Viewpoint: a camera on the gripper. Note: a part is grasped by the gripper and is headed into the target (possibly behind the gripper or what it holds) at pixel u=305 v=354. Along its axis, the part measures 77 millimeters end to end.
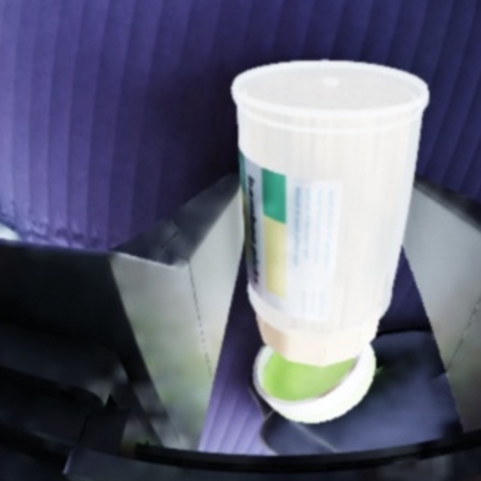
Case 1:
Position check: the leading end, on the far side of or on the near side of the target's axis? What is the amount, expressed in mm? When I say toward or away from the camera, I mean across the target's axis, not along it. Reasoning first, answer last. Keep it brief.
Leading end at [317, 317], target at [305, 354]
Gap along the axis ≈ 20.5 mm
Pushed straight in, it lands at [340, 351]
Its miss has a component of 16.4 px to the near side
Scale that way ≈ 1.93 px/mm
Offset = 16.4 / 1.93 = 8.5 mm
Final answer: 8.5 mm to the near side
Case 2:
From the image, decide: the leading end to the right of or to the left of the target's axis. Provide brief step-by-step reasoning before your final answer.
Leading end at [317, 317], target at [305, 354]
Gap along the axis ≈ 20.5 mm
Pushed straight in, it lands at [340, 351]
Its miss has a component of 30.1 px right
Scale that way ≈ 2.77 px/mm
Offset = 30.1 / 2.77 = 10.9 mm
Final answer: Right
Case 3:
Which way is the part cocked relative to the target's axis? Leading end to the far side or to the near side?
Far side
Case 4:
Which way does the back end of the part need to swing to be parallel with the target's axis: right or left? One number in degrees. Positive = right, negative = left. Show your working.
Leading end at [317, 317]
50 mm back along its center line: [326, 184]
If it were straight, that would be at [240, 196]
The difference has a component of 73.9 px right
At about 3.85 px/mm, that's 73.9 / 3.85 = 19.2 mm
Its back end leans asin(19.2 / 50) = 23° that way, so its leading end points left
Final answer: -23
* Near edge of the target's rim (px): [329, 389]
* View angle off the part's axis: 41°
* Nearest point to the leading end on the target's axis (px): [280, 322]
